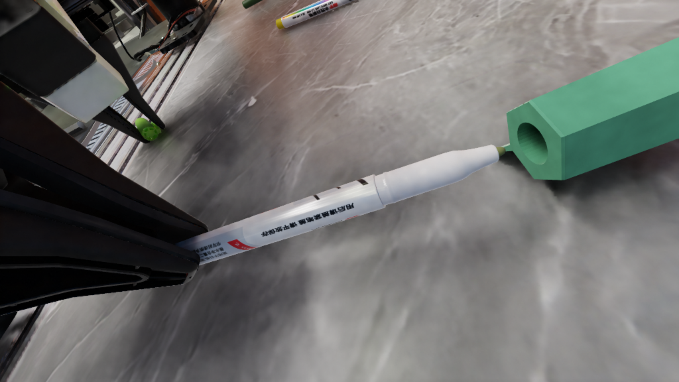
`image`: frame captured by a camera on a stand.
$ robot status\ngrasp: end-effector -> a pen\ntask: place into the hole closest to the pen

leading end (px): (505, 149)
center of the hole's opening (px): (531, 143)
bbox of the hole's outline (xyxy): [517, 122, 547, 164]
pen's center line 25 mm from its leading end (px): (405, 182)
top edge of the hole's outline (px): (521, 123)
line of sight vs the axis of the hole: 64°
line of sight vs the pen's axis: 74°
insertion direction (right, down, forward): [0.91, -0.38, -0.18]
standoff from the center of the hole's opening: 0.69 cm
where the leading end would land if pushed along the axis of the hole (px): (534, 137)
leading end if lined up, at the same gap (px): (503, 154)
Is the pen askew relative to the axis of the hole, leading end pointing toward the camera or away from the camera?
toward
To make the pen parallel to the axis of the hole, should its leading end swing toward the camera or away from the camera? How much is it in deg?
6° away
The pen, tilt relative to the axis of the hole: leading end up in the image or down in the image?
down
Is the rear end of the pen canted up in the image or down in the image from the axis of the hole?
up
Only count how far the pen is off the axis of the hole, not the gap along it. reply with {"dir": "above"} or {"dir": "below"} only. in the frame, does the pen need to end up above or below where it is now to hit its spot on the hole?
{"dir": "below"}
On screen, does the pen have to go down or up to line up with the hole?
Down
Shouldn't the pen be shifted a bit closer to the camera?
No
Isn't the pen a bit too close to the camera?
Yes
